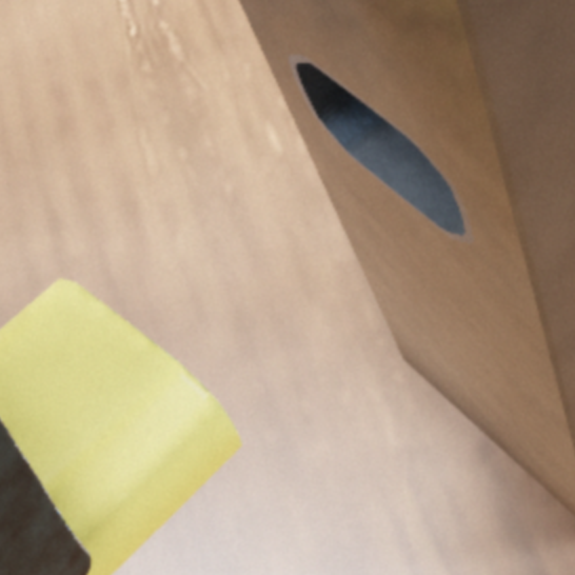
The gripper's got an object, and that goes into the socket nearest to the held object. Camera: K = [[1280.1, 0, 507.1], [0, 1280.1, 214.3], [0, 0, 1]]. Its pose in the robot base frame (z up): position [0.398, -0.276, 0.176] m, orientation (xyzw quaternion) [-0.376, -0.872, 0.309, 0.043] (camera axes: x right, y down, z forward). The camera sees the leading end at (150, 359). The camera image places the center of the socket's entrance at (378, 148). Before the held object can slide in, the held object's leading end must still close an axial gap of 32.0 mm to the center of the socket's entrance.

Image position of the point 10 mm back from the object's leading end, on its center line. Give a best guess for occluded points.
(67, 436)
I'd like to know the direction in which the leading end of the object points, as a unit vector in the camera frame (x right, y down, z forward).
[0.63, -0.64, 0.43]
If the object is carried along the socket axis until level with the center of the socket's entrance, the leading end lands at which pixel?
(403, 149)
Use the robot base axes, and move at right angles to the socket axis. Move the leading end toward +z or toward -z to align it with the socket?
-z
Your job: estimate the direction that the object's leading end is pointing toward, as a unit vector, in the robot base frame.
[-0.99, -0.12, -0.08]
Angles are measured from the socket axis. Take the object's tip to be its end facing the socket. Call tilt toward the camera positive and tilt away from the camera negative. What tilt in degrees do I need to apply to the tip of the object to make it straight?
+8°
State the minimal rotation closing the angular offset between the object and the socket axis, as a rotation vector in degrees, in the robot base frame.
[0, 4, -7]
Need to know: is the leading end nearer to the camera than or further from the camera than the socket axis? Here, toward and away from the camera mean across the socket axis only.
Nearer
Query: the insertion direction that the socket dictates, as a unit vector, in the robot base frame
[-1.00, 0.00, 0.00]
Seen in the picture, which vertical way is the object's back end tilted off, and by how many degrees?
Down, 3°
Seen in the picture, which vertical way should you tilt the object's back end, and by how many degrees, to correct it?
Up, 3°
